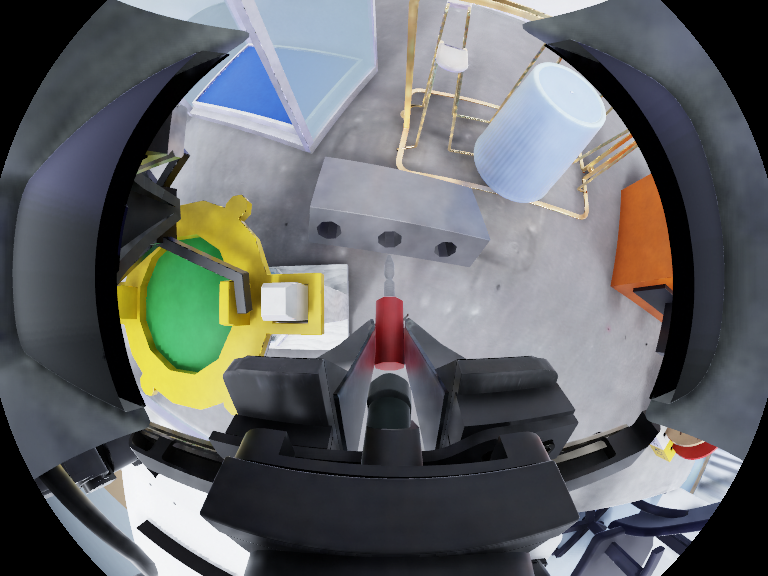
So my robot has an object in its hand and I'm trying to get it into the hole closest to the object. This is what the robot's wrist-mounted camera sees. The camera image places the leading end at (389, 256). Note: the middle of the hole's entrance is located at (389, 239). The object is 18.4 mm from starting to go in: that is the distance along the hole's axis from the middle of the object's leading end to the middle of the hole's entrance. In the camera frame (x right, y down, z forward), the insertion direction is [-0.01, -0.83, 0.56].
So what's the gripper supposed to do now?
Shift the object 0.7 mm right and 5.0 mm away from the camera. Then slide it straight in.

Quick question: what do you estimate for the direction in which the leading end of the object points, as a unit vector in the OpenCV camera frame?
[0.01, -0.84, 0.55]

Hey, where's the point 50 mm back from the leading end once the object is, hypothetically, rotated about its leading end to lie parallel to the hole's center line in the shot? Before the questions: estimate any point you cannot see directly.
(391, 333)

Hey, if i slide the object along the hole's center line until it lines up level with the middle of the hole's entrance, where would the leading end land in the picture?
(388, 234)
